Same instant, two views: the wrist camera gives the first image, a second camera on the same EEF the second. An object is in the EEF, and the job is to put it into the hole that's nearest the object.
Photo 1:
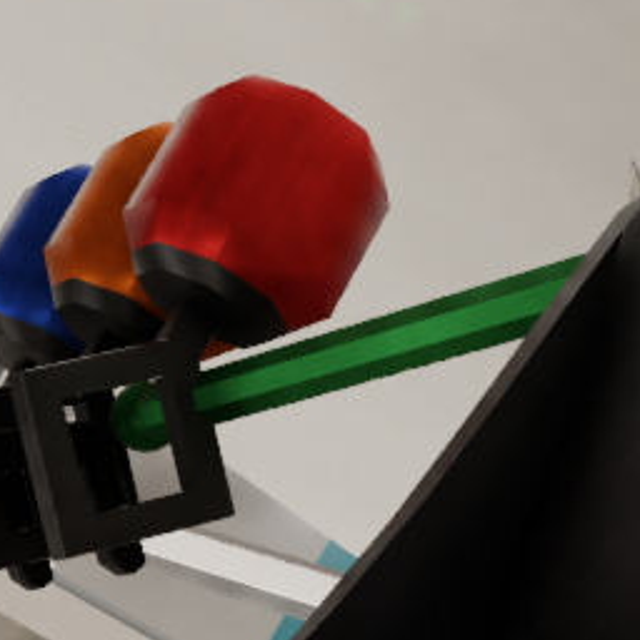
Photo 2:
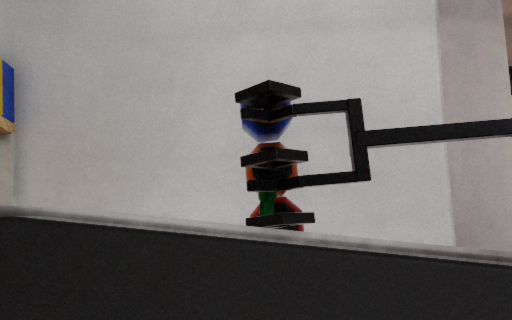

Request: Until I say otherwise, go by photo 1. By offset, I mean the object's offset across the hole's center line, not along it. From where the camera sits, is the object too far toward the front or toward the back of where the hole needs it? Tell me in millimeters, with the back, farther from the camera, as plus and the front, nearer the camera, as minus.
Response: +5 mm
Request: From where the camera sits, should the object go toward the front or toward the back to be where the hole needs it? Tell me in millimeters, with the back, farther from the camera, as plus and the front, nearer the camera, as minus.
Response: -5 mm
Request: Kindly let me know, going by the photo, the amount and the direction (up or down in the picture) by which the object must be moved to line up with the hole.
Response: Down, 2 mm
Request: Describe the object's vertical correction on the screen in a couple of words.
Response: Move it down
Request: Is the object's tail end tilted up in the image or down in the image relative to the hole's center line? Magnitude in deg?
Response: 0 deg
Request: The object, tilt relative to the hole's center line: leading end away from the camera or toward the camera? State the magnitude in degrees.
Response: toward, 13 deg
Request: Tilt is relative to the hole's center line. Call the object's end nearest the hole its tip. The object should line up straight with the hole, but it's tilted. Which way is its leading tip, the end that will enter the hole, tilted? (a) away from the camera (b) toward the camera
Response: b
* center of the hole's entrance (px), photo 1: (47, 466)
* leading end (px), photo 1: (125, 422)
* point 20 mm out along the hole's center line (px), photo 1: (144, 440)
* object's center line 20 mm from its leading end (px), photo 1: (284, 375)
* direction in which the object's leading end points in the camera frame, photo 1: [-0.65, 0.20, 0.74]
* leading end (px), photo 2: (268, 186)
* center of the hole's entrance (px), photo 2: (274, 164)
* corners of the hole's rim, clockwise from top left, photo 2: (253, 165), (276, 160), (296, 162), (273, 167)
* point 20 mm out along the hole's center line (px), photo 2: (281, 236)
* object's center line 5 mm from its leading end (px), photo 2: (267, 203)
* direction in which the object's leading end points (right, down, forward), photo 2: [0.07, -1.00, 0.00]
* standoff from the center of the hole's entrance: 5 mm
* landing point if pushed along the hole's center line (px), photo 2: (266, 167)
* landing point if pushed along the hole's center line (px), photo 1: (99, 430)
